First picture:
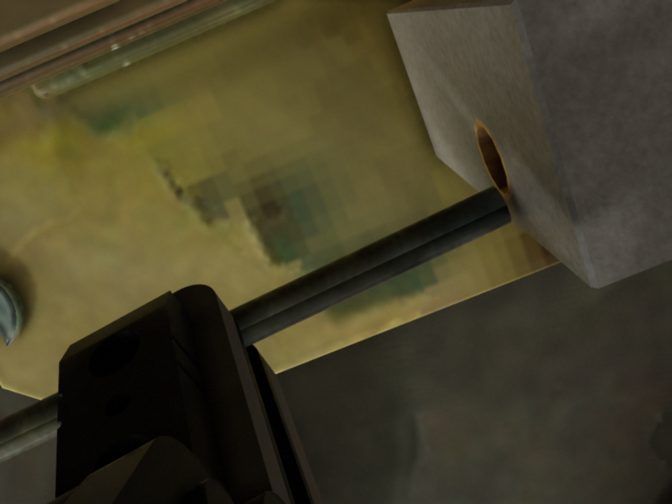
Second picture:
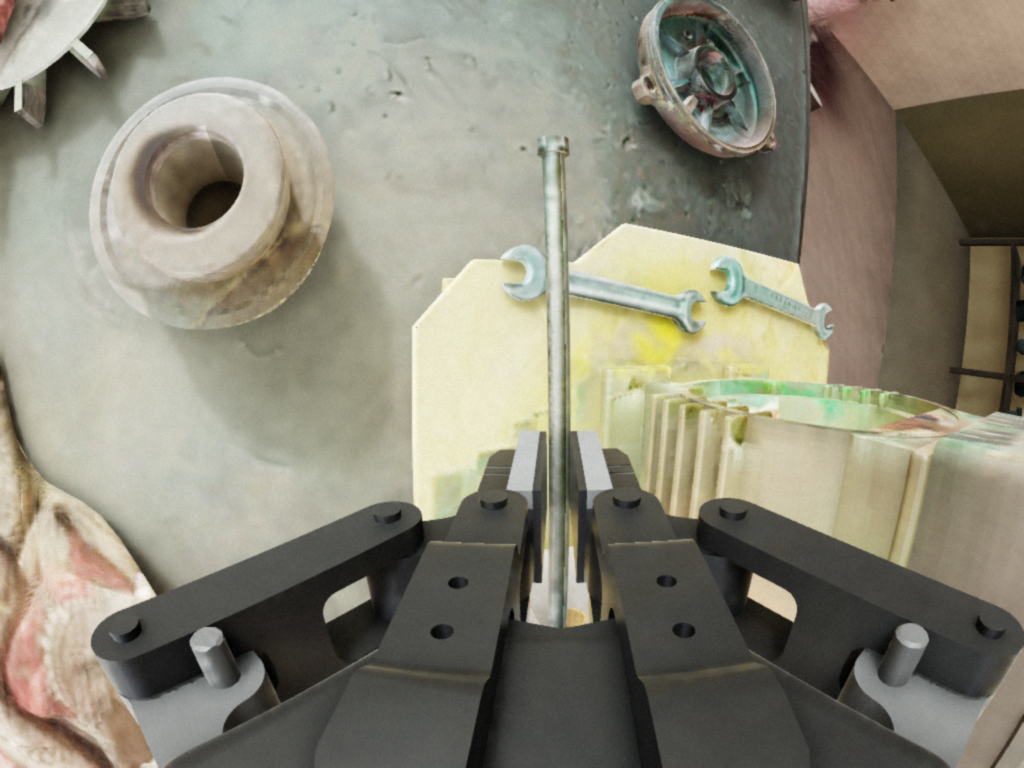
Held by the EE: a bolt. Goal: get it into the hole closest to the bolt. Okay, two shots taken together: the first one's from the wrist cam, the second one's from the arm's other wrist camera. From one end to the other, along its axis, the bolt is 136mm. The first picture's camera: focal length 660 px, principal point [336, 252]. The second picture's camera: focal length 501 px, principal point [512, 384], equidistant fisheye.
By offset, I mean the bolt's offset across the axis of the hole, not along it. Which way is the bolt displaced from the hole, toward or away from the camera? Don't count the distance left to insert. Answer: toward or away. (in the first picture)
toward
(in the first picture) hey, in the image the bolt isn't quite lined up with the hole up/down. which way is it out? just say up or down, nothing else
down
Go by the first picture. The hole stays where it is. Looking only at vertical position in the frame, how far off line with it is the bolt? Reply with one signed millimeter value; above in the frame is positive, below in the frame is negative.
-6.4 mm
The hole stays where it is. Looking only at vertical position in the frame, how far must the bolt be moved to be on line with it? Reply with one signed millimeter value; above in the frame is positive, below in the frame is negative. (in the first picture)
+6.4 mm
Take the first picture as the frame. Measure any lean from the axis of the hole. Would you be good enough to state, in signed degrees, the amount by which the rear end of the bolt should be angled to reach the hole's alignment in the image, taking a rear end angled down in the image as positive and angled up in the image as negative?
-3°
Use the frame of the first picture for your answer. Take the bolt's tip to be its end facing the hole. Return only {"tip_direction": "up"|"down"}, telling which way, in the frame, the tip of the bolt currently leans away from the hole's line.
{"tip_direction": "up"}
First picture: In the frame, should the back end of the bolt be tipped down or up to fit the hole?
up
